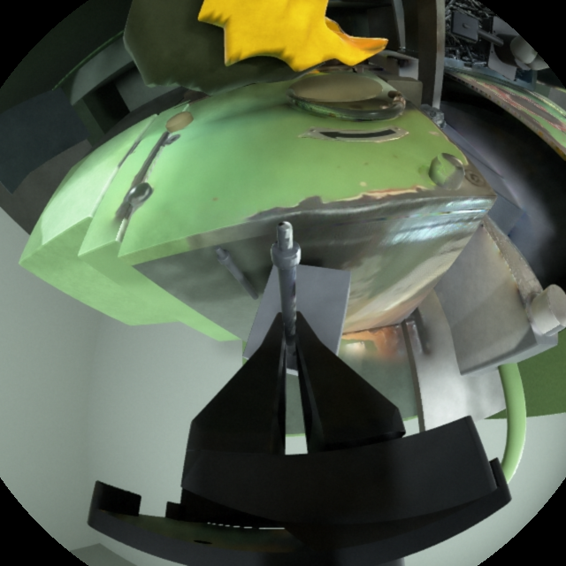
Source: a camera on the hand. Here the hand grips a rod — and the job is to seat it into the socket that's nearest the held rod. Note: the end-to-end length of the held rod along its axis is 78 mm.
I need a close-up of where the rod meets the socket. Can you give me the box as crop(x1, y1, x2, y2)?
crop(220, 290, 320, 390)
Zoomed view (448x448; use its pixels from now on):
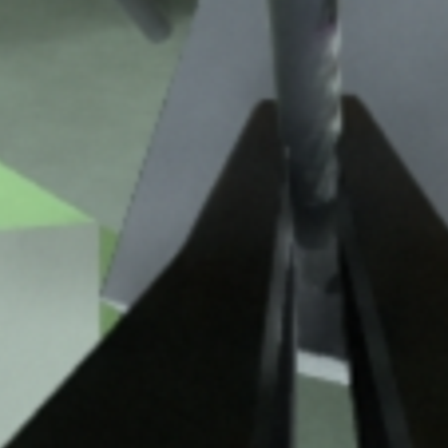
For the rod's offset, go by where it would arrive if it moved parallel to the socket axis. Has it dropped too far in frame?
No
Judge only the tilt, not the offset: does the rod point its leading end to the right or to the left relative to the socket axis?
left
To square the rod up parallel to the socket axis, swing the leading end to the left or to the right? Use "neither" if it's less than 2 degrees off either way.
right
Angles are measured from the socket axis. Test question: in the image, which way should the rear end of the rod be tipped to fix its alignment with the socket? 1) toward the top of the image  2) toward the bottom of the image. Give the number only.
2
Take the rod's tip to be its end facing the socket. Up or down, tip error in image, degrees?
Down 7°
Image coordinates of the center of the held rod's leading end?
(314, 229)
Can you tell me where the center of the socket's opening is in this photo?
(329, 264)
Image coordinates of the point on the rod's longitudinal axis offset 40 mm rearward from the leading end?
(305, 53)
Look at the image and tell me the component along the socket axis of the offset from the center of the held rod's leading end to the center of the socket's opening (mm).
8.1 mm
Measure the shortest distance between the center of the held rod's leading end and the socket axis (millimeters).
2.5 mm
